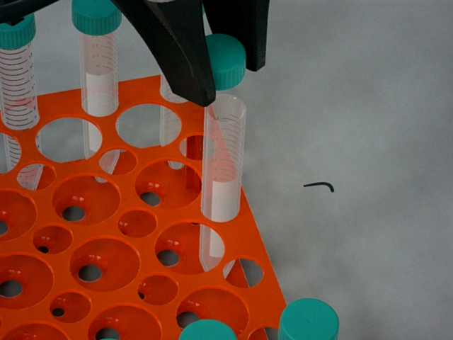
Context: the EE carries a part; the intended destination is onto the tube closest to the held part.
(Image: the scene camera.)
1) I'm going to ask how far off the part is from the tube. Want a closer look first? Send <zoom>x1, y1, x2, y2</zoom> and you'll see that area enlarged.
<zoom>170, 50, 280, 160</zoom>
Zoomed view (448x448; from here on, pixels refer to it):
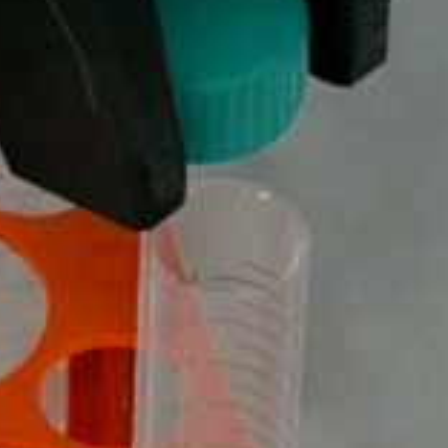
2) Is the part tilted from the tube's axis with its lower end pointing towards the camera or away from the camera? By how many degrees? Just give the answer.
1° away
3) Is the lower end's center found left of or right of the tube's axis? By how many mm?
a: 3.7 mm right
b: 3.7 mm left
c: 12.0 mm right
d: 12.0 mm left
b
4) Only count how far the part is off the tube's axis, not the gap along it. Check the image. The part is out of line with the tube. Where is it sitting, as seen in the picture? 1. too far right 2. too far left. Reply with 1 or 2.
2
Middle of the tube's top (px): [225, 239]
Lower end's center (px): [194, 85]
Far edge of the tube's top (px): [228, 178]
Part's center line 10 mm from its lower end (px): [197, 10]
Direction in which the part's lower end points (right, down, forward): [-0.03, 0.66, 0.76]
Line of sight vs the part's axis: 45°
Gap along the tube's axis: 21.0 mm
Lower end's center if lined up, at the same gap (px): [232, 85]
